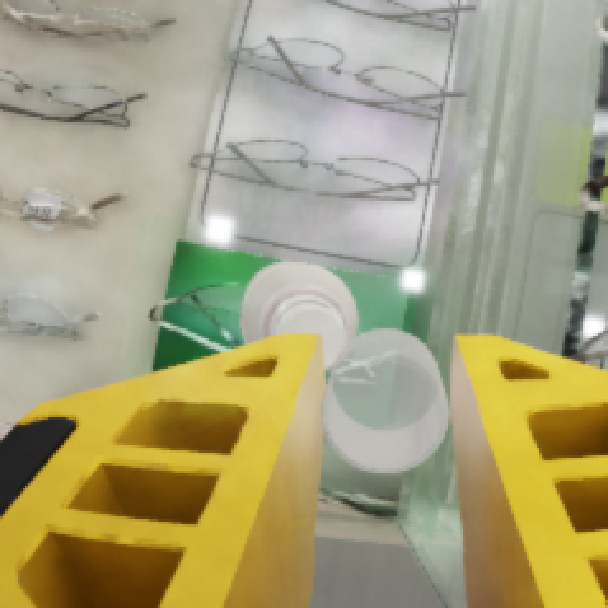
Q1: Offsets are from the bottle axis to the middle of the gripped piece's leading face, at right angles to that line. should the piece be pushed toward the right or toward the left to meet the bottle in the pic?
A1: toward the left
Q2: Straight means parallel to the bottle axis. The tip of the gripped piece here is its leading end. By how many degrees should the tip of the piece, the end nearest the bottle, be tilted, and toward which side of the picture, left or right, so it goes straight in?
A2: 9° to the left
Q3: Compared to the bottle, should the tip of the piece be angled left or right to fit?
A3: Left.
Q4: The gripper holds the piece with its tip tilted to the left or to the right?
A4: The tip is tilted to the right.
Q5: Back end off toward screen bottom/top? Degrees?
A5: Toward screen bottom, 2°
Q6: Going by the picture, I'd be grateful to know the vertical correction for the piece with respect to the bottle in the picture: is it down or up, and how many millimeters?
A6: Up, 4 mm
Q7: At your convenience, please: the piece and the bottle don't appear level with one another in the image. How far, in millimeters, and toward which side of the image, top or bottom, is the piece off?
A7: Toward the bottom, 4 mm
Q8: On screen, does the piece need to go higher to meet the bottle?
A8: Yes
